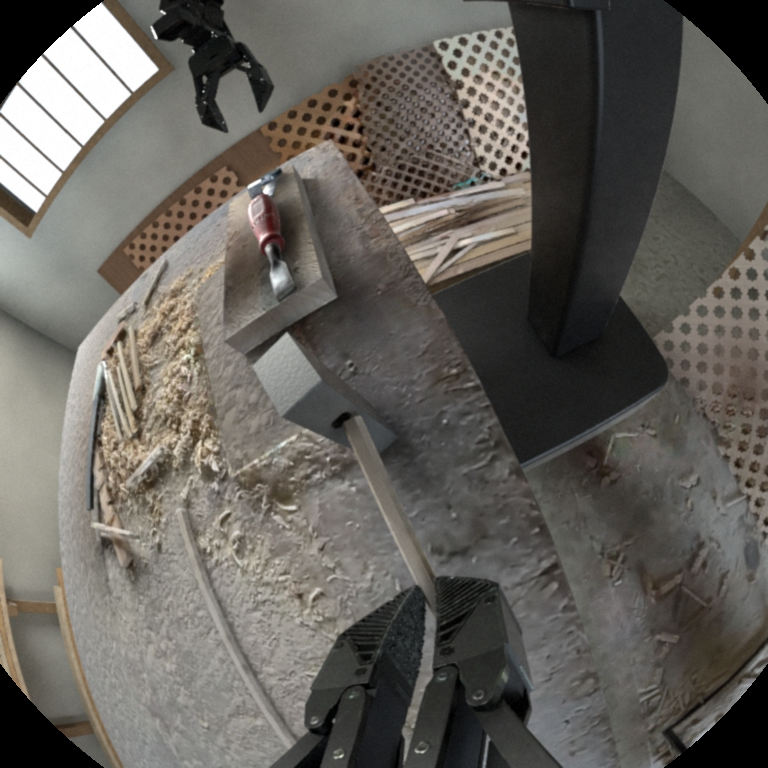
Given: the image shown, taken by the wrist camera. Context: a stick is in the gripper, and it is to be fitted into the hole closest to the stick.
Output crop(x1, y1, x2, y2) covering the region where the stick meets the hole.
crop(310, 380, 410, 480)
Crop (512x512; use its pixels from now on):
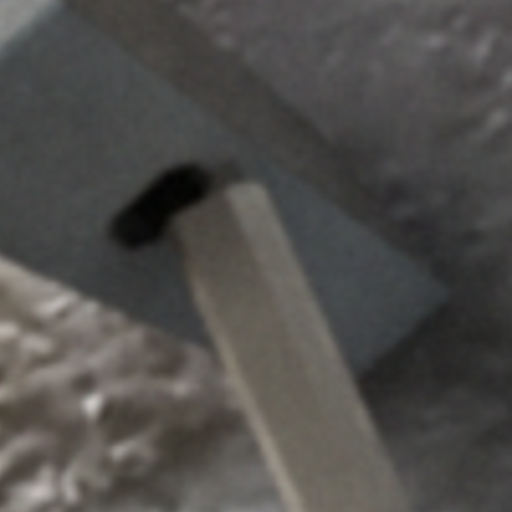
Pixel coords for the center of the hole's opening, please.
[161, 207]
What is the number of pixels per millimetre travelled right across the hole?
9.6
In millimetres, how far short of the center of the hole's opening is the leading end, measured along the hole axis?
2.7 mm
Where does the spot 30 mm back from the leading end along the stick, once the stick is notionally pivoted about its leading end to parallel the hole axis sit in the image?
[383, 424]
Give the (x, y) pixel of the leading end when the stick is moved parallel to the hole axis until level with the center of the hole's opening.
[200, 189]
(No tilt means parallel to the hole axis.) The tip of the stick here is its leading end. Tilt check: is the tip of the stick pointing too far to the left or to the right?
right
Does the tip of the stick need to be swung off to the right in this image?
No.
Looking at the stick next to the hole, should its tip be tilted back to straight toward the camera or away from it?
Its tip should be tilted back away from the camera.
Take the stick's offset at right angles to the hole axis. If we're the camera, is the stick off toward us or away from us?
away from us
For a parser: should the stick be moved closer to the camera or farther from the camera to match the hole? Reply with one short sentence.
It should be moved closer to the camera.
